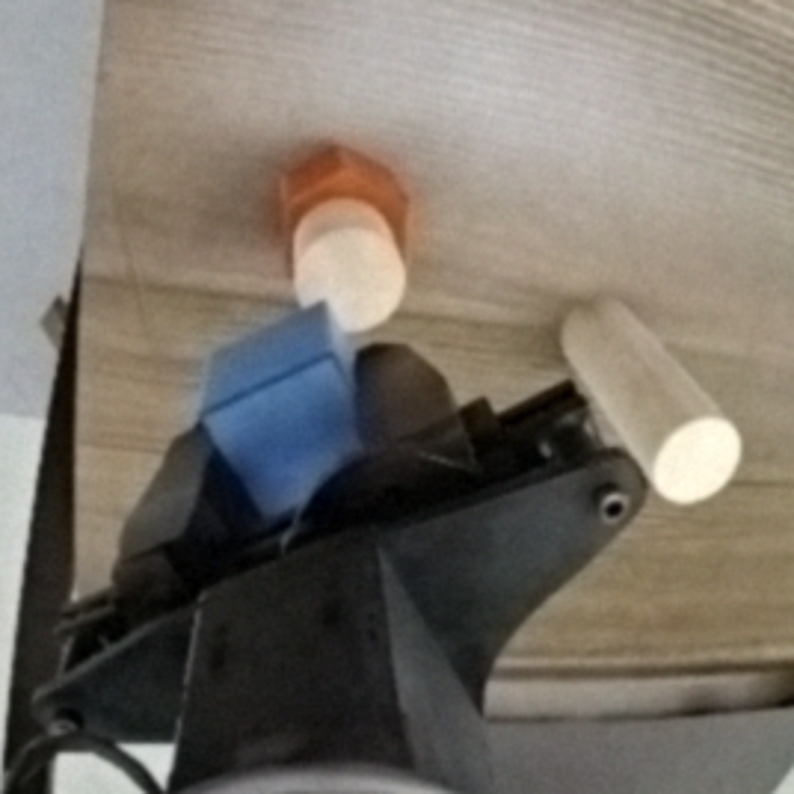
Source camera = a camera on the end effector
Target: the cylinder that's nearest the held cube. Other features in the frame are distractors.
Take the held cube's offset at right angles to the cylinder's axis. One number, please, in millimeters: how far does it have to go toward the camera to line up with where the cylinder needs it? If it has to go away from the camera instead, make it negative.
+8.5 mm
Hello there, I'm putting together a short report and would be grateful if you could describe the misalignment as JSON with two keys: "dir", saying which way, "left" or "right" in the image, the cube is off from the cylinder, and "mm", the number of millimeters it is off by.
{"dir": "left", "mm": 16.4}
